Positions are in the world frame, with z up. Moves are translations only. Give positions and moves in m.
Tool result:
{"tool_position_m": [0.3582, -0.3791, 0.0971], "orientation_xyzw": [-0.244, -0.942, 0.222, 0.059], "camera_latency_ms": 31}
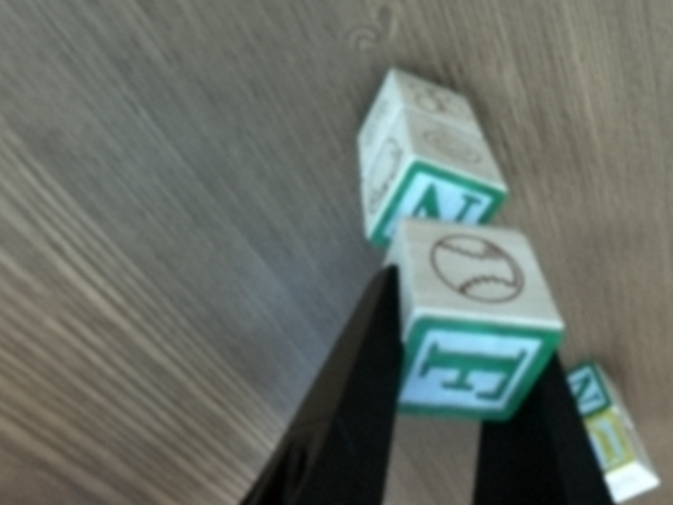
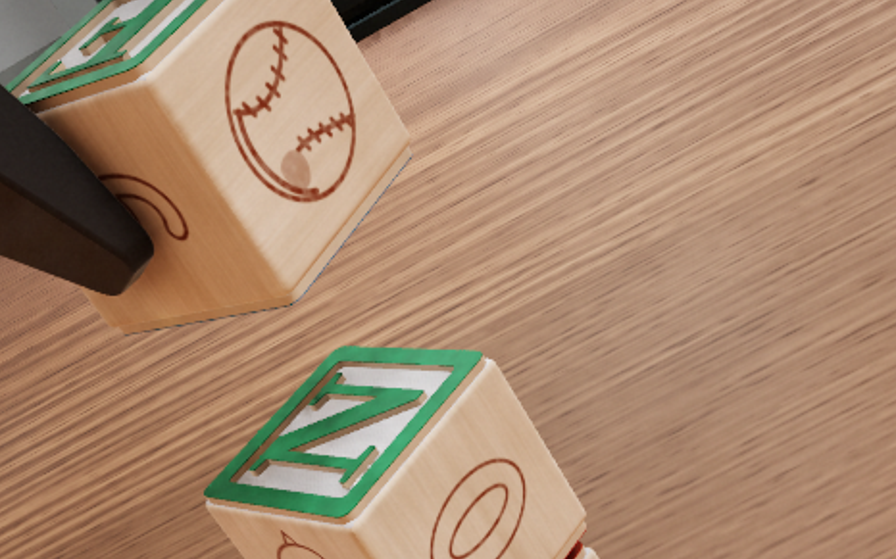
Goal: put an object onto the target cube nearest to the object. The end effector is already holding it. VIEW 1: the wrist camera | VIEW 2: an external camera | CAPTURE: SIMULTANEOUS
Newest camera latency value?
31 ms
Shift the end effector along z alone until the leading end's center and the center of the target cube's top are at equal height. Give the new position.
[0.3582, -0.3791, 0.0722]
